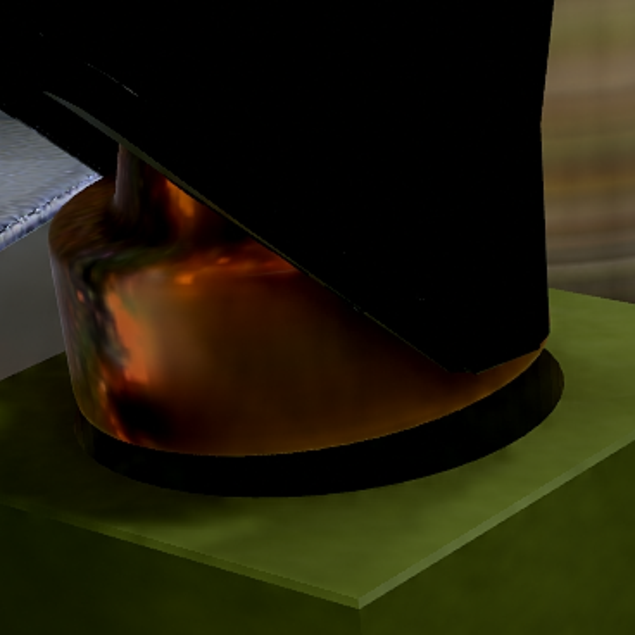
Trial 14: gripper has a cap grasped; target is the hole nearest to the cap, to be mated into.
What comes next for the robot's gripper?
Tilt the cap's upper end 3° right, pivoting on its leading end. Move the cap 0.12 cm closer to the camera. Then push it straight in.
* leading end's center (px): (313, 356)
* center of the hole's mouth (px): (318, 395)
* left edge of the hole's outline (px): (73, 420)
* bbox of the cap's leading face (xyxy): [75, 268, 552, 459]
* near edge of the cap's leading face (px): (322, 451)
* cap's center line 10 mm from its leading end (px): (300, 278)
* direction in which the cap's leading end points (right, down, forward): [0.14, 0.92, 0.37]
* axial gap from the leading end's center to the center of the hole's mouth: 0.45 cm
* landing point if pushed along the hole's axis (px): (316, 392)
